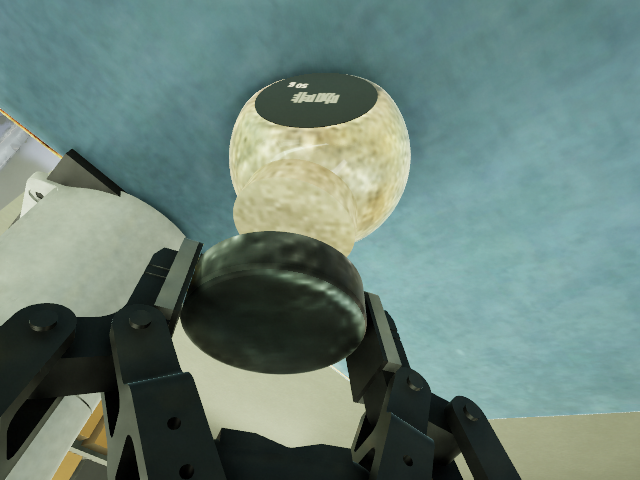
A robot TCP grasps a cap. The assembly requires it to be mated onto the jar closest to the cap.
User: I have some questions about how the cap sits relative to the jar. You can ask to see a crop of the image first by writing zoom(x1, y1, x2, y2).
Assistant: zoom(180, 160, 440, 420)
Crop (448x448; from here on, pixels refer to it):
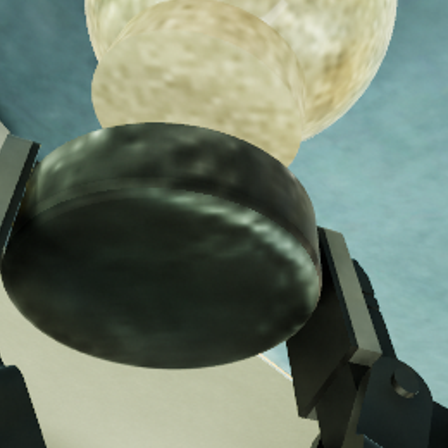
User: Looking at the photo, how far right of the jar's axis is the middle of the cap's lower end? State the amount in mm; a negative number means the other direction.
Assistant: +3.7
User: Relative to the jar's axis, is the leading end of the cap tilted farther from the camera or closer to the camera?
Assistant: Farther
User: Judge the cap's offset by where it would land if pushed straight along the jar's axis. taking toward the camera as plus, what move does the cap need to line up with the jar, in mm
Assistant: +3.4 mm
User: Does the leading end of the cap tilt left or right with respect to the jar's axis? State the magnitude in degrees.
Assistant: Left, 11°
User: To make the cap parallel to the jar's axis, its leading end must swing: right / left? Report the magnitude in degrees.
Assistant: Right, 11°
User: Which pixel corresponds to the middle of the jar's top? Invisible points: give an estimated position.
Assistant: (194, 119)
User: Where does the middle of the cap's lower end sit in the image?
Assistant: (169, 231)
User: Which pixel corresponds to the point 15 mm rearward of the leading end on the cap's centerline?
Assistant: (162, 289)
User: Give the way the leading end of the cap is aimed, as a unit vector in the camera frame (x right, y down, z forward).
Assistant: [0.00, -0.68, 0.73]
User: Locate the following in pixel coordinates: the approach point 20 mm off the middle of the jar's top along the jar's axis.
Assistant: (171, 178)
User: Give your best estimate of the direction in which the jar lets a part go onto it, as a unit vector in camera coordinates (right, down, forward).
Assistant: [0.21, -0.69, 0.69]
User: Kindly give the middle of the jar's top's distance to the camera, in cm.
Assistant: 15.9 cm
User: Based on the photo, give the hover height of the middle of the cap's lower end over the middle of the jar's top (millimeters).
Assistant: 31.2 mm
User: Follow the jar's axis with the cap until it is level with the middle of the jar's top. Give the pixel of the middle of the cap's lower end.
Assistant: (205, 133)
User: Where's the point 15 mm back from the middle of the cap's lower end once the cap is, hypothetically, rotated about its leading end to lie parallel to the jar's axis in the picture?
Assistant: (147, 289)
